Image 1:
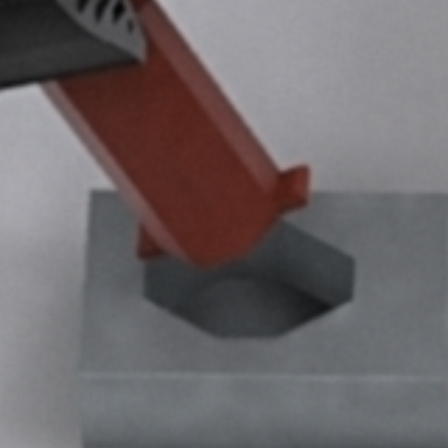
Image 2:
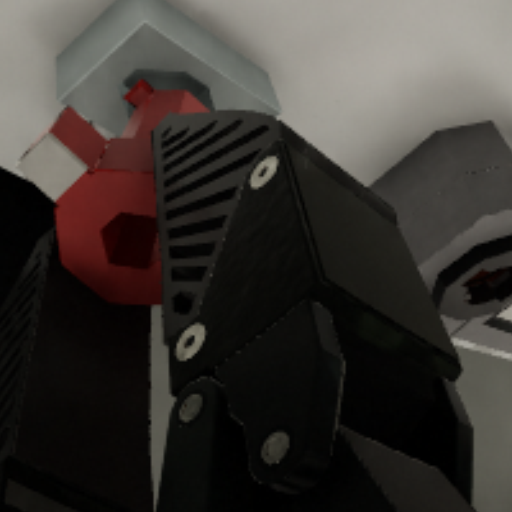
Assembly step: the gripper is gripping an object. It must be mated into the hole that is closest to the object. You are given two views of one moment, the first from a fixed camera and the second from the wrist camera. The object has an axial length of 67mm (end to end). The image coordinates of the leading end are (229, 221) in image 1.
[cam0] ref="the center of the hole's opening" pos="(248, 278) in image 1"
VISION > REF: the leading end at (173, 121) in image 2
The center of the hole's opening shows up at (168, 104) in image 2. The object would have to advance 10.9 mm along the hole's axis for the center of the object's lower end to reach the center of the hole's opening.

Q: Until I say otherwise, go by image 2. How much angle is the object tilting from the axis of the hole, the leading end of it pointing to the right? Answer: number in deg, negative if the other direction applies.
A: 11
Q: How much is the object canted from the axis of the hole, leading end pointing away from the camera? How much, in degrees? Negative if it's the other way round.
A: 25
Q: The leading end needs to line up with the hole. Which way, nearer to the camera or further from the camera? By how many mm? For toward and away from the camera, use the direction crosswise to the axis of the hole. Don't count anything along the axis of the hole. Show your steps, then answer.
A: Image 2: leading end at (173, 121), hole at (168, 104)
Image 1: leading end at (229, 221), hole at (248, 278)
Let g be the gap along the axis, d the offset away from image 2's camera, and s the offset to the right in image 2
s ≈ 0.3 mm
In image 2 it looks 4.9 mm out along the axis: 0.68 g + 0.73 d = 4.9
In image 1 it looks 8.8 mm out along the axis: 0.62 g - 0.53 d + 0.58 s = 8.8
Solving: g = 10.9 mm, d = -3.5 mm
Answer: 3.5 mm further
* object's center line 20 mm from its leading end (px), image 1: (166, 135)
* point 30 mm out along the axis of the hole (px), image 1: (241, 154)
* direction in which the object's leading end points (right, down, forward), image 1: [0.51, 0.63, 0.59]
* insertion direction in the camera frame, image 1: [0.08, 0.61, 0.79]
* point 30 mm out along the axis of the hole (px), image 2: (186, 181)
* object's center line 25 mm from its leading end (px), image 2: (161, 157)
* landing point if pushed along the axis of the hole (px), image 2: (168, 95)
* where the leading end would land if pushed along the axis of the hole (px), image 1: (232, 265)
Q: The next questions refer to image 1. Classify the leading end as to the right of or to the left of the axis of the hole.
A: left
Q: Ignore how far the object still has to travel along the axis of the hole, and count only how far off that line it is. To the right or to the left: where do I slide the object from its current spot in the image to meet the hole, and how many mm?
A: To the right, 2.4 mm
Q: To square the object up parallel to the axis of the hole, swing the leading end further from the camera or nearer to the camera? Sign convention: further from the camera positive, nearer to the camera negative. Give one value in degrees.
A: 9
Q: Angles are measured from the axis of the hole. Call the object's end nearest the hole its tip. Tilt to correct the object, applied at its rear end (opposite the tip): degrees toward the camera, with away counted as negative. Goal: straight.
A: 9°
